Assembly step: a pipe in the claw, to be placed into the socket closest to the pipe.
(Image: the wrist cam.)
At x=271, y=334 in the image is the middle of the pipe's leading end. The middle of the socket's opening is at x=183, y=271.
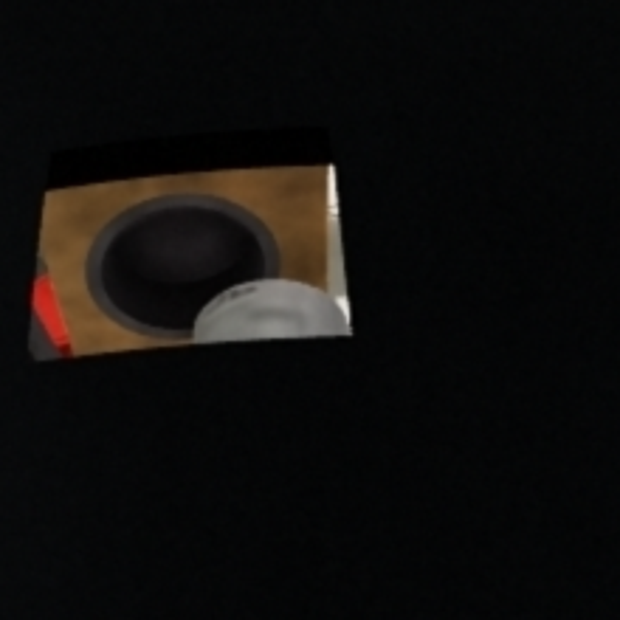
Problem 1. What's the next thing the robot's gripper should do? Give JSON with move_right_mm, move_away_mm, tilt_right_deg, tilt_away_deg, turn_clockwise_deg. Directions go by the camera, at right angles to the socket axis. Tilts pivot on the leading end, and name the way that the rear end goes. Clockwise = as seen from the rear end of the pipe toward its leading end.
{"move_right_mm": -14.4, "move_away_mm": 0.8, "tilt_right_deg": 4, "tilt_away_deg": -2, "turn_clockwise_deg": 0}

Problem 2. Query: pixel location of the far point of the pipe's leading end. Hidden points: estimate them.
x=274, y=383

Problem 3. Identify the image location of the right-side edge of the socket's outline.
x=264, y=262

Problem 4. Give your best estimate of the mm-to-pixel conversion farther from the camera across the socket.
4.0

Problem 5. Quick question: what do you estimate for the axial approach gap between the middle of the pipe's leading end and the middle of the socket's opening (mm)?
21.8 mm

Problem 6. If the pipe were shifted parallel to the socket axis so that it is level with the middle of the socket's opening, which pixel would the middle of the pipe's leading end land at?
x=259, y=259

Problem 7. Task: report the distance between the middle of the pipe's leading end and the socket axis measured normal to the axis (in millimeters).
14.4 mm

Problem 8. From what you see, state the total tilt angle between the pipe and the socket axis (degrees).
4.7 degrees
